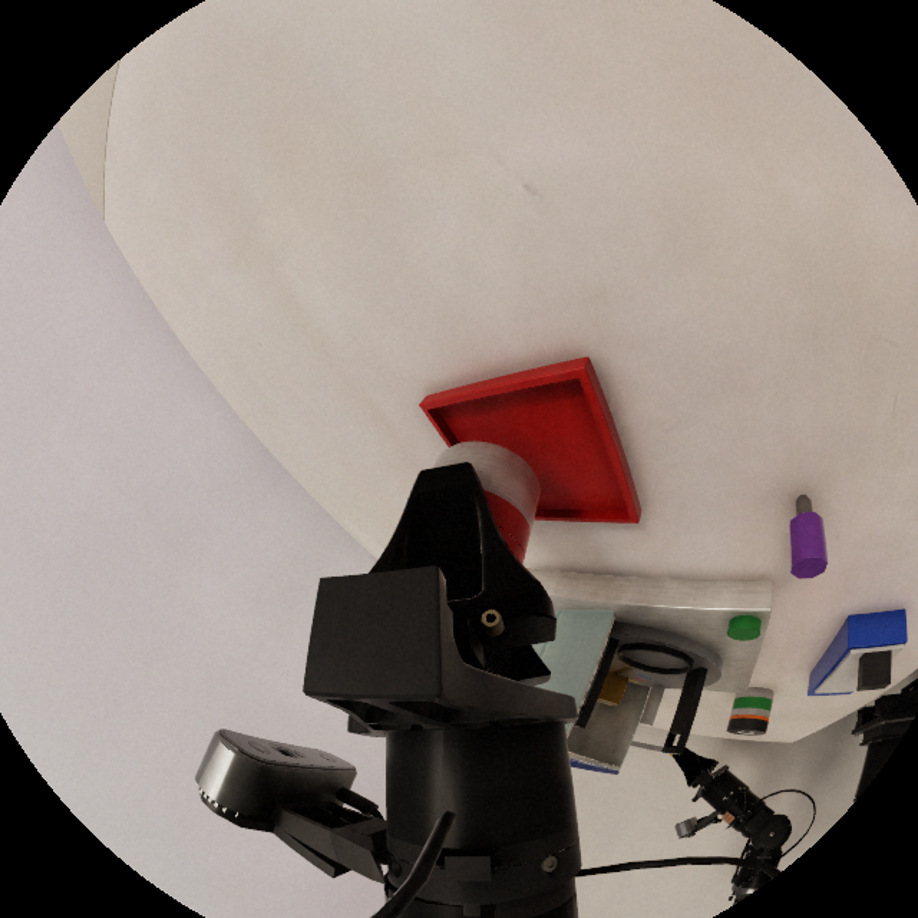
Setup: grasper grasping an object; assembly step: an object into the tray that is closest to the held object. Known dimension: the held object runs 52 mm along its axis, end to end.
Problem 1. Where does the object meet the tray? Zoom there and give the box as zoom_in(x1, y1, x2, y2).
zoom_in(230, 160, 690, 620)
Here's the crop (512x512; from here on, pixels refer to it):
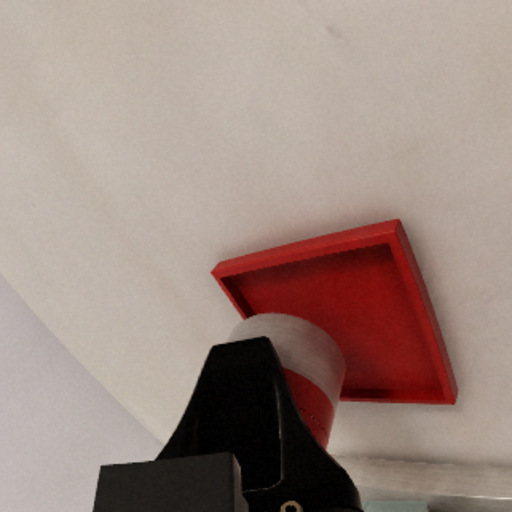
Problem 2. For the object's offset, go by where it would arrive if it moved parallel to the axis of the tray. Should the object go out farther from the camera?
No
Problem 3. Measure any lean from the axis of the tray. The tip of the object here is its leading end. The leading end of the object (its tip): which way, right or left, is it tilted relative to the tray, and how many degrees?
Left, 8.8°
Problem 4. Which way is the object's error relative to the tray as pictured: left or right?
Left
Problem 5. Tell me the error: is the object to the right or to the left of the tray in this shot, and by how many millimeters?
To the left, 14.5 millimeters
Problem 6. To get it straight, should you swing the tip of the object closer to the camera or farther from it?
closer
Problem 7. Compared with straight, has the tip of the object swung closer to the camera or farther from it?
farther
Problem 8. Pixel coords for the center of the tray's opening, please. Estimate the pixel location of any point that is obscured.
[334, 338]
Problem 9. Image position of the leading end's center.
[287, 355]
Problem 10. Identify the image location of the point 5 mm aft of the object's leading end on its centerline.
[283, 363]
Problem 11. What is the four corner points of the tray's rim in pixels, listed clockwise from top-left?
[218, 277], [388, 241], [446, 400], [300, 395]
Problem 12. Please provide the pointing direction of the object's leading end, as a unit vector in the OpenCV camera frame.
[0.31, -0.70, 0.64]
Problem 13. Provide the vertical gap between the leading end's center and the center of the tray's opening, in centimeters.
1.39
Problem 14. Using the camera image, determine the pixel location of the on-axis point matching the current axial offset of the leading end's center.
[322, 362]
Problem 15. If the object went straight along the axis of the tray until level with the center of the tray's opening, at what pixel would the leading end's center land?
[300, 332]
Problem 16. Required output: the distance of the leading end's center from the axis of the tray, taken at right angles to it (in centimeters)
1.66
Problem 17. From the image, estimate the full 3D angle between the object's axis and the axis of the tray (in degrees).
10.2
